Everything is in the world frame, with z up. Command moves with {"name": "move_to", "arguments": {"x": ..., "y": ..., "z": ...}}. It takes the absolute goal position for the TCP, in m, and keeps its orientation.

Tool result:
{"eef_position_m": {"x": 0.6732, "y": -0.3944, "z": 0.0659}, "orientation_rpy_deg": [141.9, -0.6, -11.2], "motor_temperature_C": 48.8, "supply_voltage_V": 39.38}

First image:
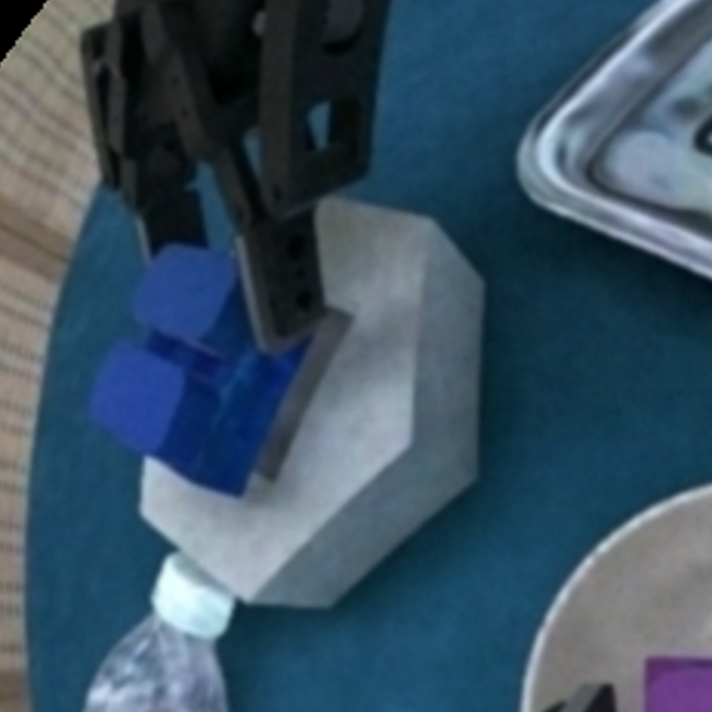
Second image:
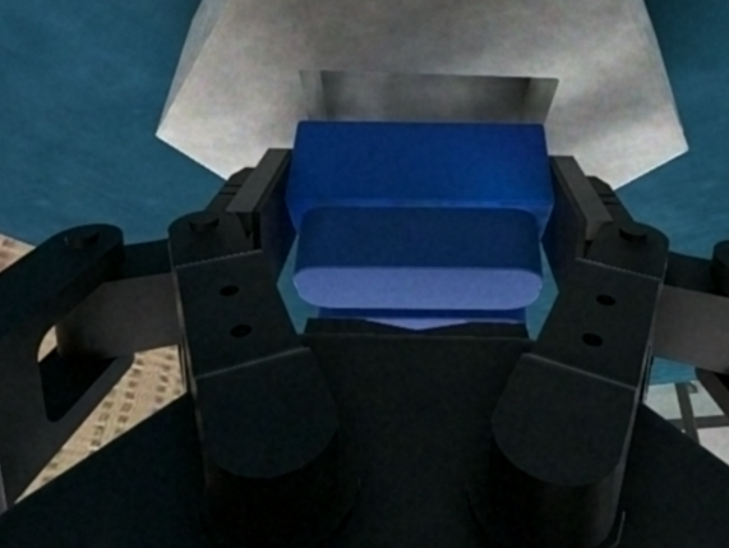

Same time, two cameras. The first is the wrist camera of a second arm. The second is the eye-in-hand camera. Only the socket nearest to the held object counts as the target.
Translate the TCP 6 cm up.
{"name": "move_to", "arguments": {"x": 0.6732, "y": -0.3944, "z": 0.1259}}

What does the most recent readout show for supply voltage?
39.38 V
